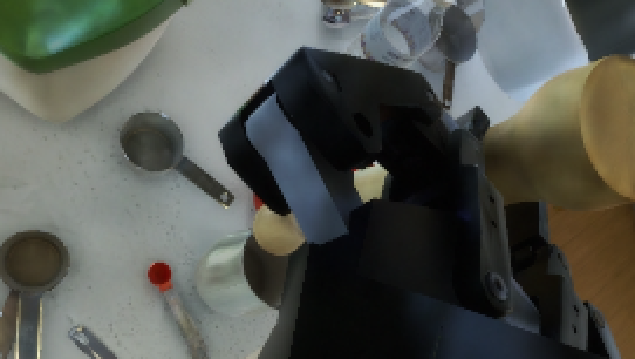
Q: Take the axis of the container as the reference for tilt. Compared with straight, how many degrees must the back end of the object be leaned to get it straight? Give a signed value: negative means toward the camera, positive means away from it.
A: +5°
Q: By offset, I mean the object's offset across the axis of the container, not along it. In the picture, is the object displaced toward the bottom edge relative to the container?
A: No
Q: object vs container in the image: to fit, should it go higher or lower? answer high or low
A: low
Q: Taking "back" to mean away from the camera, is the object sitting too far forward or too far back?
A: too far forward
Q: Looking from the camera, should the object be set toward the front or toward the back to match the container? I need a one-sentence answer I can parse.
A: It should be set toward the back.
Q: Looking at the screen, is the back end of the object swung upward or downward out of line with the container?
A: downward
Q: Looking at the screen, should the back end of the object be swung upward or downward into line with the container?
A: upward
